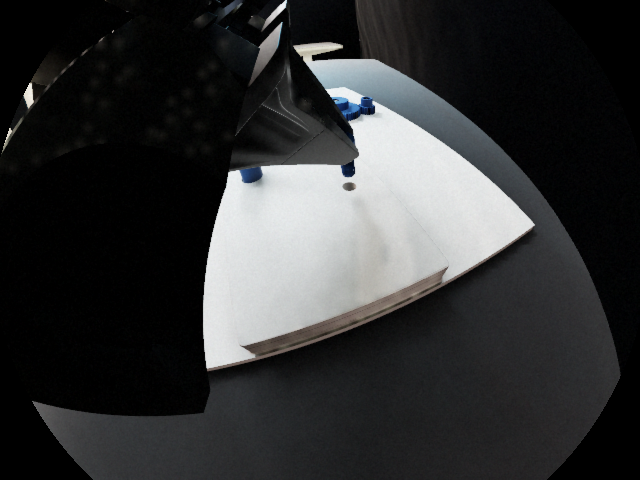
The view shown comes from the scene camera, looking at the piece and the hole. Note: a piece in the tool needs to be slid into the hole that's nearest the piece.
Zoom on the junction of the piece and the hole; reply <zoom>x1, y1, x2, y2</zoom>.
<zoom>300, 120, 400, 220</zoom>
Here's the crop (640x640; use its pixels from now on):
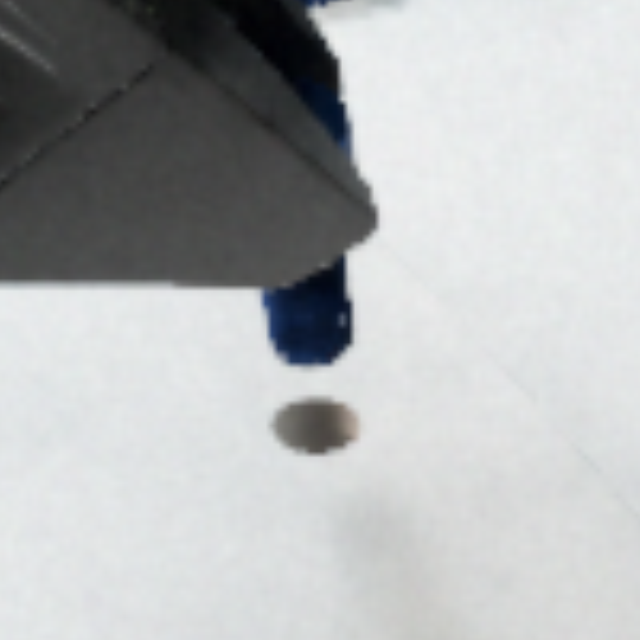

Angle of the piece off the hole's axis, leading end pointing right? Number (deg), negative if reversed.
5.9

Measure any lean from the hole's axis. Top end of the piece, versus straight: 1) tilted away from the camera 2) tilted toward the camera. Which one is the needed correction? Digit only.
1

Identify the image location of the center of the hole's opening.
(316, 424)

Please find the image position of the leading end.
(312, 335)

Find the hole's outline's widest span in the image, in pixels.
90

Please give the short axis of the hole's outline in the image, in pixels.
54

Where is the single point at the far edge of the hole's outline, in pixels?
(316, 397)

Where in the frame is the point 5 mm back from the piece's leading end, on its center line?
(306, 302)

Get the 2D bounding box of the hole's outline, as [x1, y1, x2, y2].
[271, 398, 361, 452]

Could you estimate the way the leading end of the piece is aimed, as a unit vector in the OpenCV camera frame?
[0.22, 0.35, 0.91]

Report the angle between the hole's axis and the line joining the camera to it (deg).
52.1

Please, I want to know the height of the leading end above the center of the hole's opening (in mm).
11.0

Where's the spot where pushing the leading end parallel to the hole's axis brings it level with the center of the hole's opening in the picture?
(313, 425)
